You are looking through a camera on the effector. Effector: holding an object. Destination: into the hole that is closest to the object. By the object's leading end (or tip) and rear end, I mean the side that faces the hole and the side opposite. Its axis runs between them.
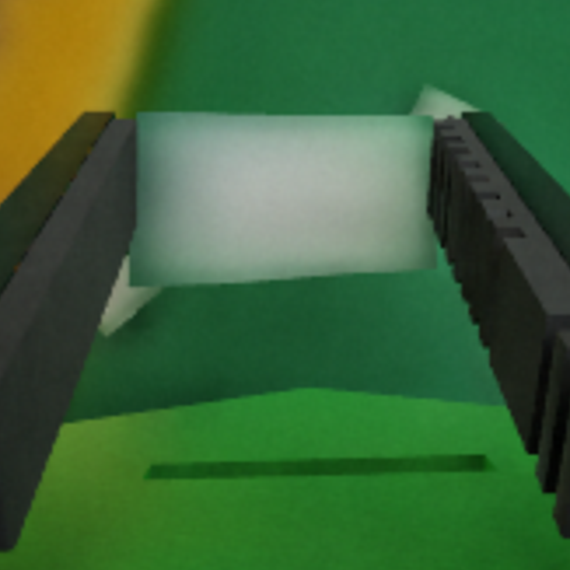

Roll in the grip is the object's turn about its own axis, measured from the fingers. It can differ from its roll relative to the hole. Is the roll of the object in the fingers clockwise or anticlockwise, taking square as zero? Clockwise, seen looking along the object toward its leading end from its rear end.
Anticlockwise

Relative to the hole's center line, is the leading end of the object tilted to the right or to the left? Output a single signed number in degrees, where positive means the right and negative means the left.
0

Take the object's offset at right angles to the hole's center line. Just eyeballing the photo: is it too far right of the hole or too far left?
It's too far left.

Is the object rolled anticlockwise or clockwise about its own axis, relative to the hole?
Anticlockwise

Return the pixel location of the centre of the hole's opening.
[320, 467]

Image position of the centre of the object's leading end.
[286, 282]

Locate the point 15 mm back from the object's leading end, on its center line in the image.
[284, 160]

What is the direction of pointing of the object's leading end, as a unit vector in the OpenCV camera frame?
[0.02, 1.00, -0.06]

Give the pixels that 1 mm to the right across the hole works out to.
8.4

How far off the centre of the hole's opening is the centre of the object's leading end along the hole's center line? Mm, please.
21.9 mm

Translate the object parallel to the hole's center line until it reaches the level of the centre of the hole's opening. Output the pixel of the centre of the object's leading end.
[289, 462]

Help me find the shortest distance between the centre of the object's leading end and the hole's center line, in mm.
4.2
